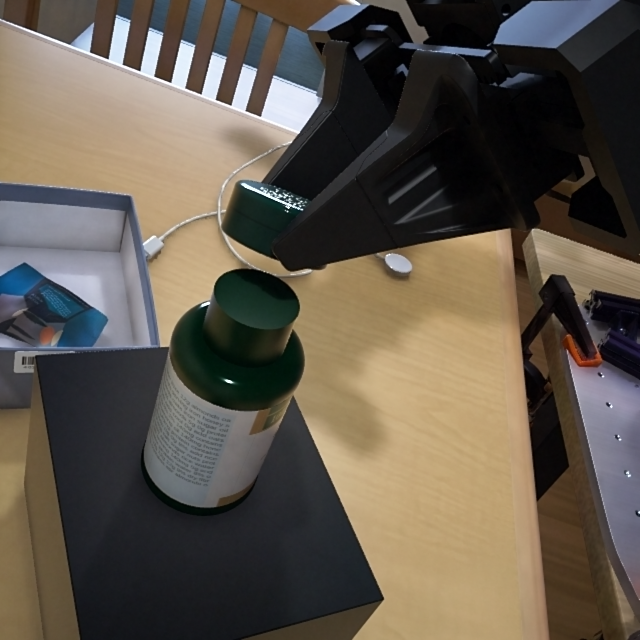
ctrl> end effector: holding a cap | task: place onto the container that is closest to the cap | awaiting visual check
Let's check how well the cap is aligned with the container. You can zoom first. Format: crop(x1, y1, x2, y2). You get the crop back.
crop(160, 180, 400, 420)
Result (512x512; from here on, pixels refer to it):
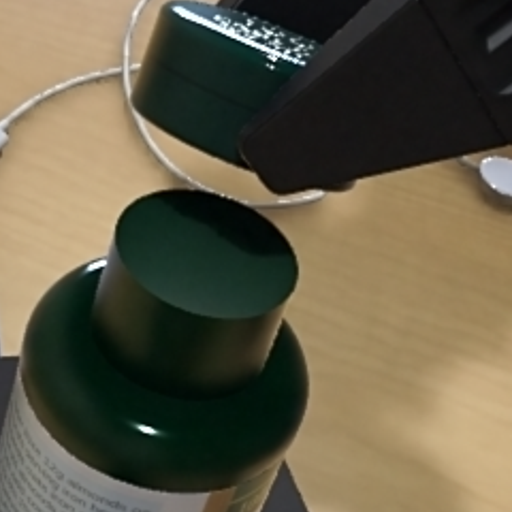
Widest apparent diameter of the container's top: 191 px
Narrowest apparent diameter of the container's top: 121 px
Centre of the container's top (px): (207,250)
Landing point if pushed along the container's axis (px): (220,207)
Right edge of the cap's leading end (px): (354,188)
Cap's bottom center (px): (242,144)
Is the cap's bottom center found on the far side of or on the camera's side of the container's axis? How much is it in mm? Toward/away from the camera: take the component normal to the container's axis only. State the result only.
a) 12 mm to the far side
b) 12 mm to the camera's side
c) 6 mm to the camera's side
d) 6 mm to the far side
a
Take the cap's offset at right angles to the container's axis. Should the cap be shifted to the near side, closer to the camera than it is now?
Yes
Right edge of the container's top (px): (298,281)
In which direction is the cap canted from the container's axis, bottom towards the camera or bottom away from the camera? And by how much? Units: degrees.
Towards, 25 deg
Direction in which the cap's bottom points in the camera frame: [-0.37, 0.89, 0.25]
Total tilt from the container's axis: 25 deg
